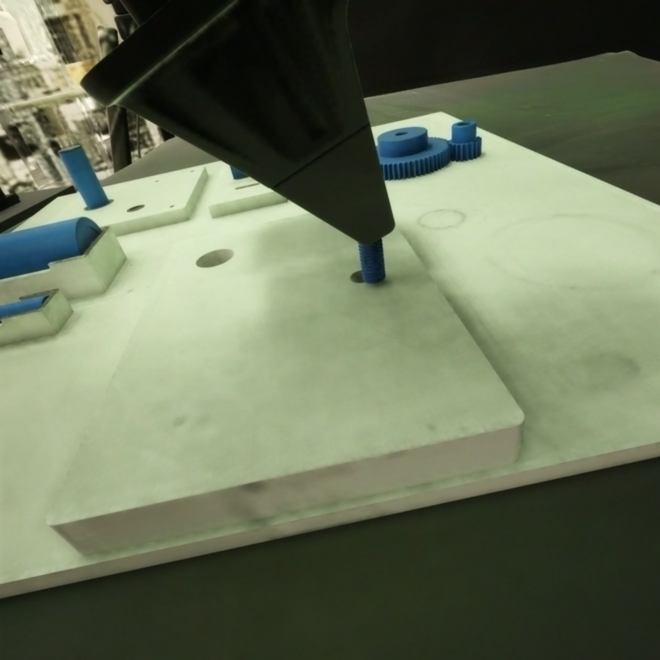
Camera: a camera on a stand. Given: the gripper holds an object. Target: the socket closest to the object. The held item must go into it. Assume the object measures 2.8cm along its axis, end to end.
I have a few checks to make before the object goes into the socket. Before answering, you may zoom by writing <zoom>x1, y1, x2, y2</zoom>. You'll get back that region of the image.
<zoom>310, 220, 410, 320</zoom>
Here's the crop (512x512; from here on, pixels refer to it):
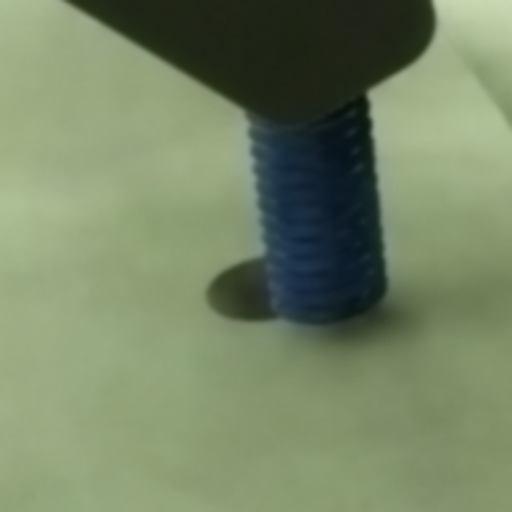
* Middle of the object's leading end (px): x=329, y=295
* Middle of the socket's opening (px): x=270, y=285
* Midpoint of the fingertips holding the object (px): x=317, y=31
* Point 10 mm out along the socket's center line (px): x=251, y=156
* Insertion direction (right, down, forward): [0.18, 0.79, 0.58]
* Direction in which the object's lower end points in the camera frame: [0.16, 0.80, 0.58]
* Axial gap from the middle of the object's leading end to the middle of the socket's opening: 0.15 cm
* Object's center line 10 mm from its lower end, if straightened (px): x=311, y=161
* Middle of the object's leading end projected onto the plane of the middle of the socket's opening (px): x=331, y=314
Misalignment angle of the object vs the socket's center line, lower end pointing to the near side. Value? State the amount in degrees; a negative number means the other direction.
0.2
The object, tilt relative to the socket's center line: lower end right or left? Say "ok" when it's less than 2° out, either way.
ok
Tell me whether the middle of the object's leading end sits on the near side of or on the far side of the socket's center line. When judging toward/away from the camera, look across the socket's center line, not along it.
Near side
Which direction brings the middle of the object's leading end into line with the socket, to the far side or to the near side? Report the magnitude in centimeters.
Far side, 0.52 cm
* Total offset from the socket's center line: 0.65 cm
